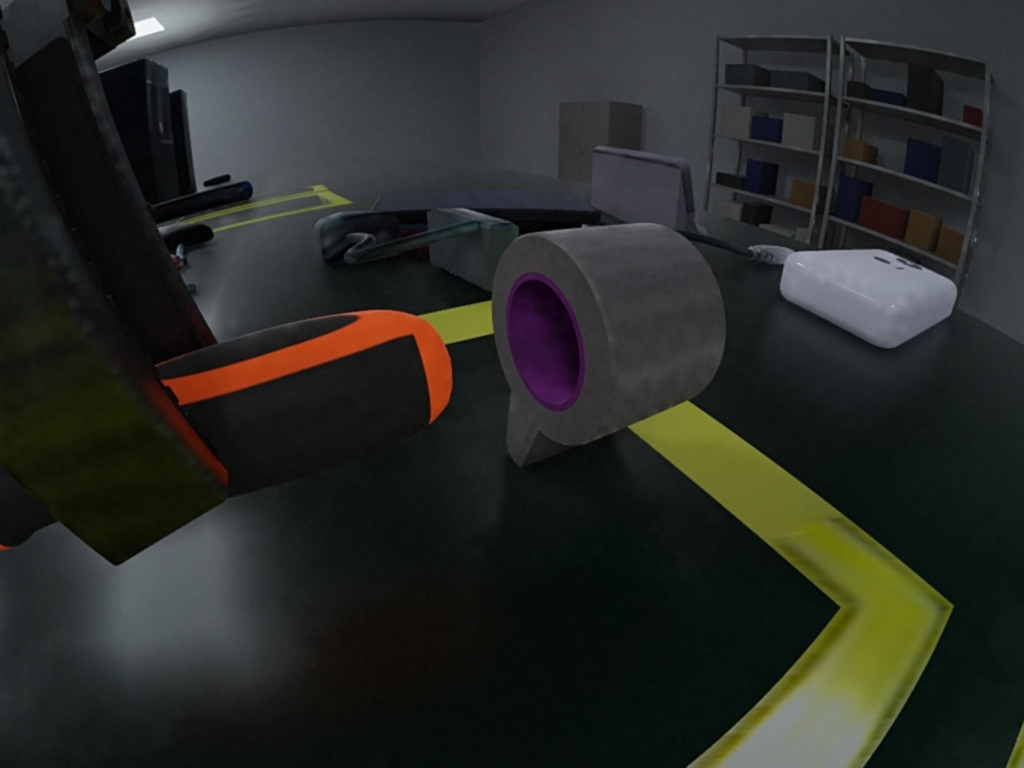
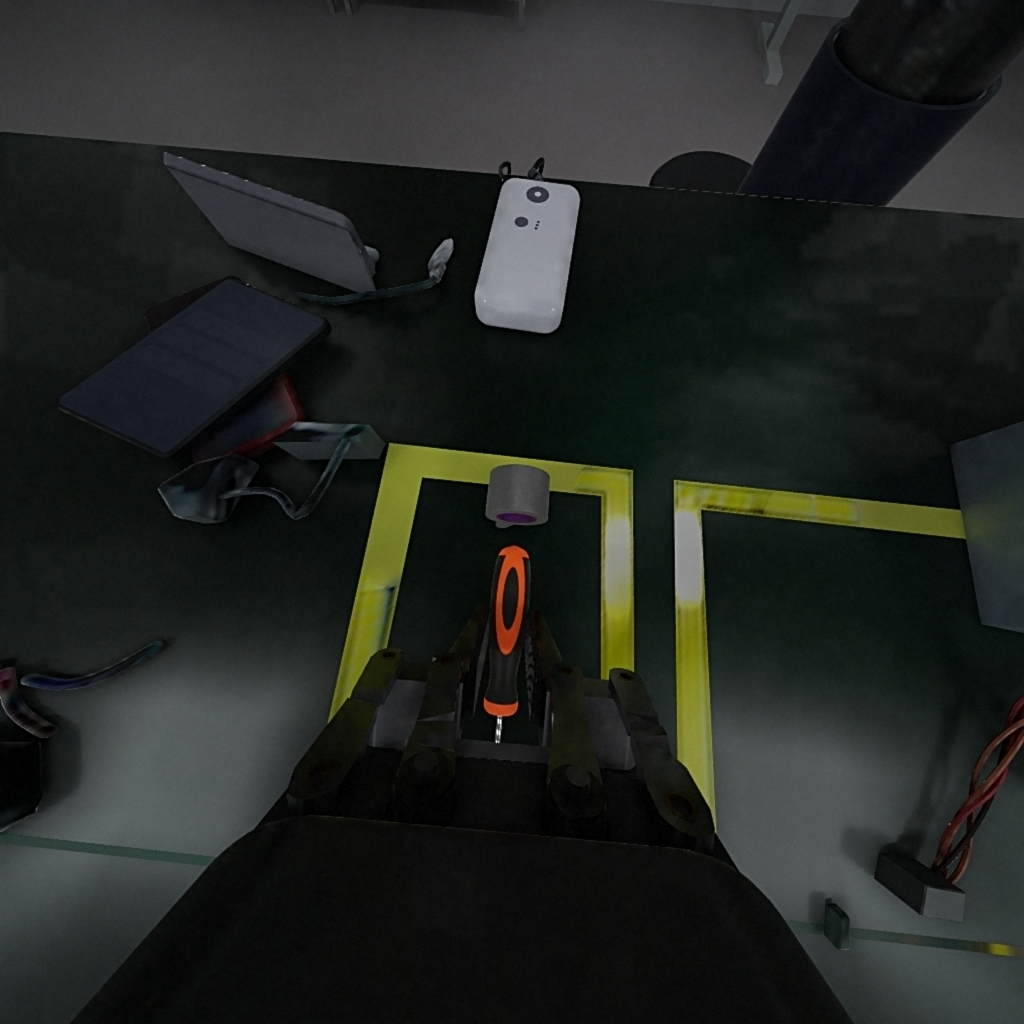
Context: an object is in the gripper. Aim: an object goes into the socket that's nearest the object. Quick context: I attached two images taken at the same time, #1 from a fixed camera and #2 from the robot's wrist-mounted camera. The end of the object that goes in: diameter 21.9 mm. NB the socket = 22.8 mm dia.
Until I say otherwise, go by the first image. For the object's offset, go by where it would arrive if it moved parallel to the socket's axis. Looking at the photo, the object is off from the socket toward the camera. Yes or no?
Yes
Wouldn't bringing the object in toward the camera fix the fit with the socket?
No
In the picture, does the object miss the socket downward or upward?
It misses upward in the picture.
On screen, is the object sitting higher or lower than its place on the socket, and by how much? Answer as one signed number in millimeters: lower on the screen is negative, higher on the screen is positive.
+1.3 mm
